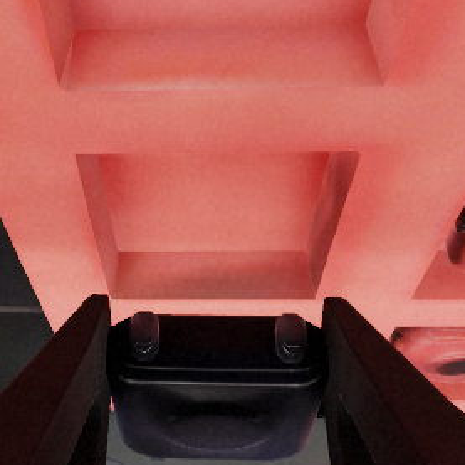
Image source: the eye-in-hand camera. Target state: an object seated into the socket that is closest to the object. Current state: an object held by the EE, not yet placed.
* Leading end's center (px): (214, 369)
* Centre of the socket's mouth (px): (213, 238)
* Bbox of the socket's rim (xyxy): [71, 149, 362, 300]
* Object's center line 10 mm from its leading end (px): (215, 429)
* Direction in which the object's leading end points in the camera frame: [0.04, -0.72, 0.70]
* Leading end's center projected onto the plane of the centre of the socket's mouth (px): (210, 228)
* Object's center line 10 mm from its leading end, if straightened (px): (215, 431)
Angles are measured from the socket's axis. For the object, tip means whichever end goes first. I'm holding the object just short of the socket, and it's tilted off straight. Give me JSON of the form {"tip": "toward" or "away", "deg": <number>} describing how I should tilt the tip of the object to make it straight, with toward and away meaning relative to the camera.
{"tip": "toward", "deg": 6}
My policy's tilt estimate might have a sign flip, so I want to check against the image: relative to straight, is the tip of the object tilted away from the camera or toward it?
The tip is tilted away from the camera.
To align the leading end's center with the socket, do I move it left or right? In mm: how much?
0.5 mm right
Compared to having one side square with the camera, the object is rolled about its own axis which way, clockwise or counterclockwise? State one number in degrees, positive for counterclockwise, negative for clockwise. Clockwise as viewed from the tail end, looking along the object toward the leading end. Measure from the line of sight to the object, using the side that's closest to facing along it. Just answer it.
-1
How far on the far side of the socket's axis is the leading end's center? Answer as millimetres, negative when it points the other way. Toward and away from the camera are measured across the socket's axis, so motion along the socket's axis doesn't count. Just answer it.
-3.8
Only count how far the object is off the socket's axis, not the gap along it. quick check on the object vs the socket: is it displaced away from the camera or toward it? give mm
toward the camera, 3.8 mm
